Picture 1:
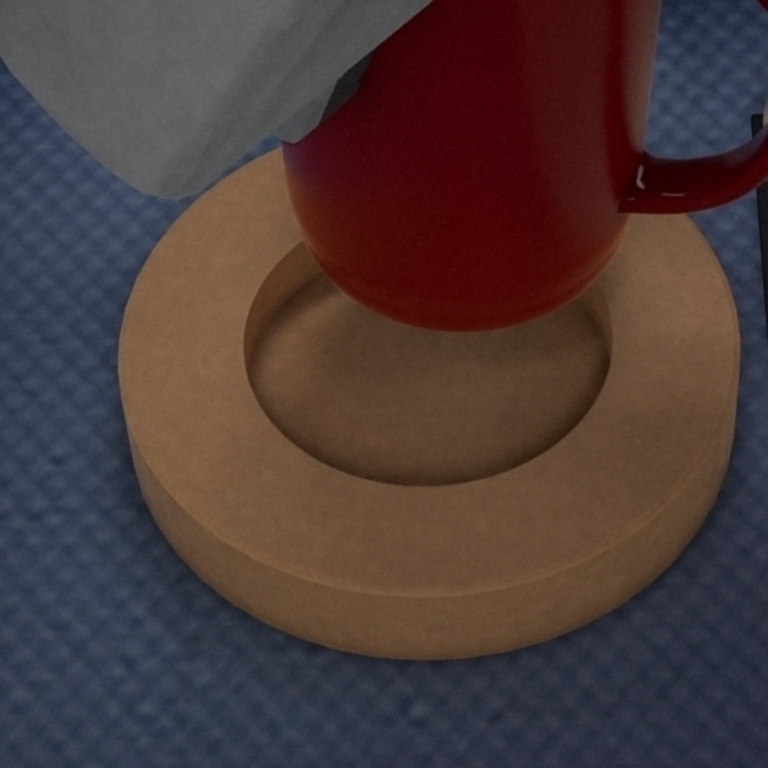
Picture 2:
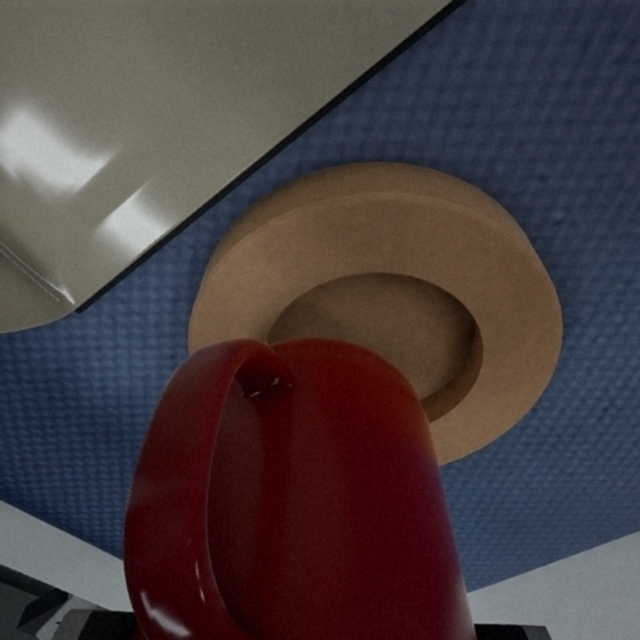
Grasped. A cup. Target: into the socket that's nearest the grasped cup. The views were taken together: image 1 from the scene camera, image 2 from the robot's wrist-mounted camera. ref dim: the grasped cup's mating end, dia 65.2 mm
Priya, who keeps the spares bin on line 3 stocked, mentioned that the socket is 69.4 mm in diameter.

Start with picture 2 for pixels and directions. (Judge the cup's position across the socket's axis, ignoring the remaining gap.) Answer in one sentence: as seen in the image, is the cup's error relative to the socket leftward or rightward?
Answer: Its error is leftward.
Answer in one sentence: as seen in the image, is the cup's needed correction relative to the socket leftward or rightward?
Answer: Its needed correction is rightward.
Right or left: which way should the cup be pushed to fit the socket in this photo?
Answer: It should be pushed to the right.
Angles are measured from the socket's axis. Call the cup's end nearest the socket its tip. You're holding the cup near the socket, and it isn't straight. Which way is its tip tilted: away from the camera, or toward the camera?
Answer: away
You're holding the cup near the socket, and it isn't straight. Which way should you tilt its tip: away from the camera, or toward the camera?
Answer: toward
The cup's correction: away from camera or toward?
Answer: Toward the camera.
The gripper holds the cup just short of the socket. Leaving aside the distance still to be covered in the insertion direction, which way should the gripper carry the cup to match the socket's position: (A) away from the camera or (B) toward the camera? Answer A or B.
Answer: B
